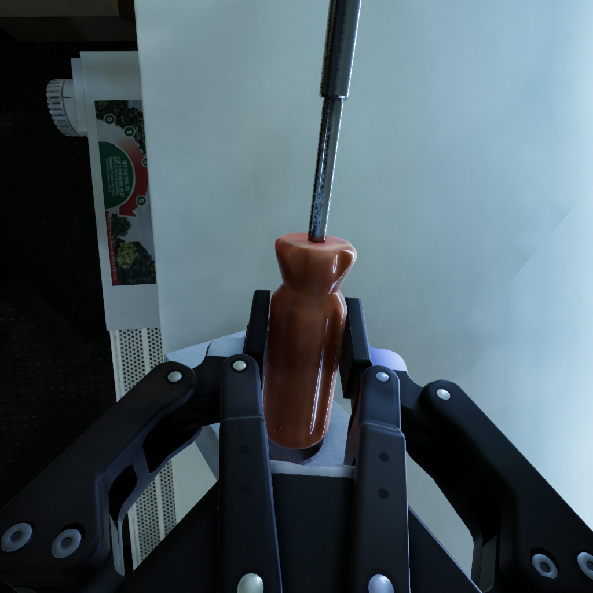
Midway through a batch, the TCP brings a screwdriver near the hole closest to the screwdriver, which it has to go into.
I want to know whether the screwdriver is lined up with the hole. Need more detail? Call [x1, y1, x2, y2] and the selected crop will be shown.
[110, 160, 440, 490]
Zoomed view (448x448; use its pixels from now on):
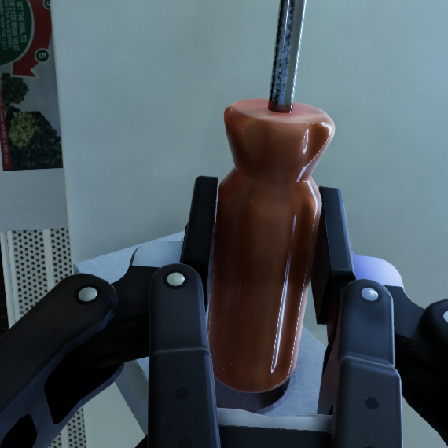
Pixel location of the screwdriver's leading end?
(249, 364)
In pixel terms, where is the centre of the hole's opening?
(242, 369)
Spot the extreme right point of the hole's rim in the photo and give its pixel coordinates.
(290, 376)
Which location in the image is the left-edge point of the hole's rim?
(195, 361)
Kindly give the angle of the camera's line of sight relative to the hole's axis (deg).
41°
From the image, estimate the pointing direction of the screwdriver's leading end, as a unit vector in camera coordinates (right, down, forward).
[-0.10, 0.92, 0.38]
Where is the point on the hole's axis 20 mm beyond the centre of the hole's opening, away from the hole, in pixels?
(249, 325)
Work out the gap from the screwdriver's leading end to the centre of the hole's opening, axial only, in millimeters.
2.7 mm
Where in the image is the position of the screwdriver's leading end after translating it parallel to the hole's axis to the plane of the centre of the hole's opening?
(248, 370)
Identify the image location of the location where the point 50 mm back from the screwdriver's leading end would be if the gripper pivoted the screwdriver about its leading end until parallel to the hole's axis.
(268, 242)
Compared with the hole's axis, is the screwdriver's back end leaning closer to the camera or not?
No
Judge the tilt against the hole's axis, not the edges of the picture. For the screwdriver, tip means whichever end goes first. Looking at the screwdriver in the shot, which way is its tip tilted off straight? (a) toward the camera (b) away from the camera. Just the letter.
a
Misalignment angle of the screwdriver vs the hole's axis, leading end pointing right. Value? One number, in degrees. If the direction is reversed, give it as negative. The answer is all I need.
1
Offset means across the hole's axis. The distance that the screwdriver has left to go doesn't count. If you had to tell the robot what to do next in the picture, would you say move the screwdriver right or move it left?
I'd say move it left.
